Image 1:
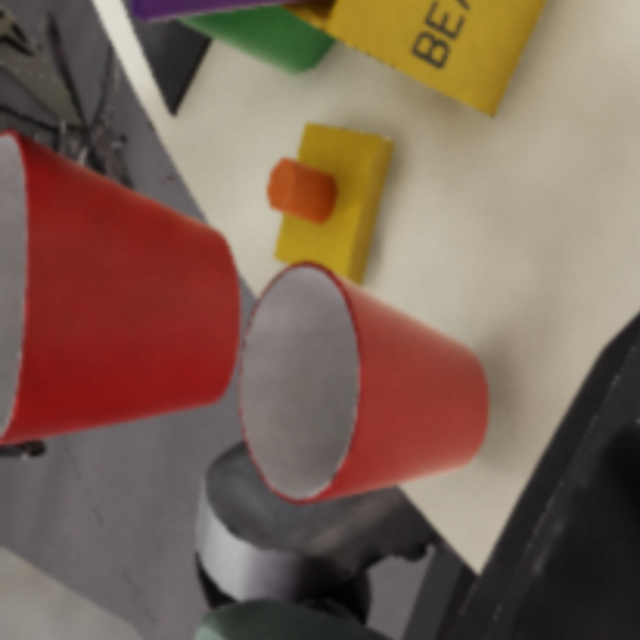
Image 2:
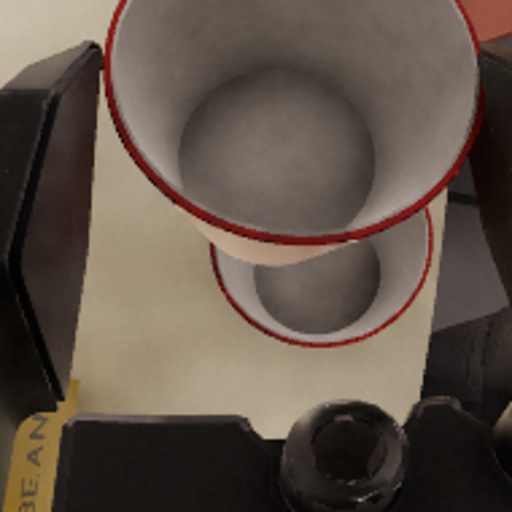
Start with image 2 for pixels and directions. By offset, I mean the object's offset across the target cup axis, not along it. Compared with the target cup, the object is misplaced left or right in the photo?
Left
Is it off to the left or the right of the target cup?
left
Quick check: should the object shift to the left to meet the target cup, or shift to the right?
It should shift to the right.
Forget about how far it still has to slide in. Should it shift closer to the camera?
Yes
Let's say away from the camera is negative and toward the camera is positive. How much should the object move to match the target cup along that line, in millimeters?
+2.5 mm
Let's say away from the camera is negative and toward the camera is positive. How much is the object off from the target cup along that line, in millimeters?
-2.5 mm
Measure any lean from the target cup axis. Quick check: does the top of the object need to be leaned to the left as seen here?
Yes.
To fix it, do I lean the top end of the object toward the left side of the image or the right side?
Left side
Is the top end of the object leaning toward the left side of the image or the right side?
Right side
